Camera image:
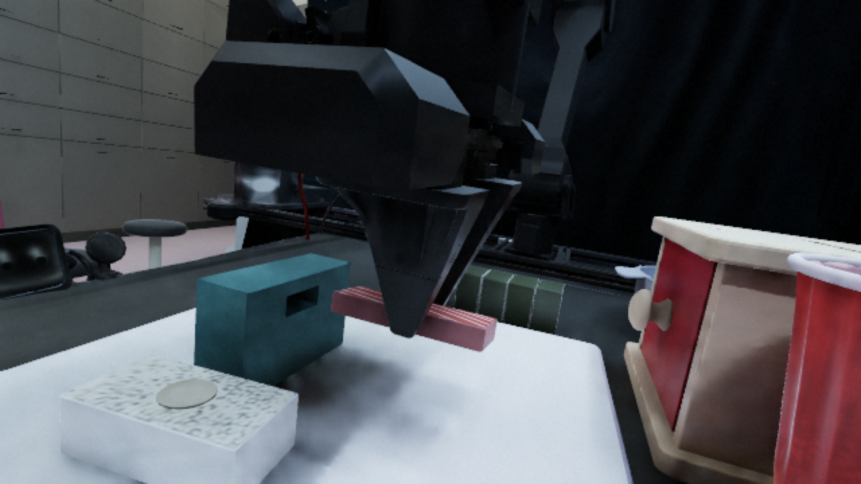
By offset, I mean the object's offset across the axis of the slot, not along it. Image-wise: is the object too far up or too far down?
Too far up
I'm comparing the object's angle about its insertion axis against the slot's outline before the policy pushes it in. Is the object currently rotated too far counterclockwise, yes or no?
No.
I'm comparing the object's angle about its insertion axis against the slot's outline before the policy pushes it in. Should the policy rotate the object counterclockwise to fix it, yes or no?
Yes.
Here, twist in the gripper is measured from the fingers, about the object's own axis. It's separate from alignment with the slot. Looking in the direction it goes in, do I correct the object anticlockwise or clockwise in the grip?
anticlockwise
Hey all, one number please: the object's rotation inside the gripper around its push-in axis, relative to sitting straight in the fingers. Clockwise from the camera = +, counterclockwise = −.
10°
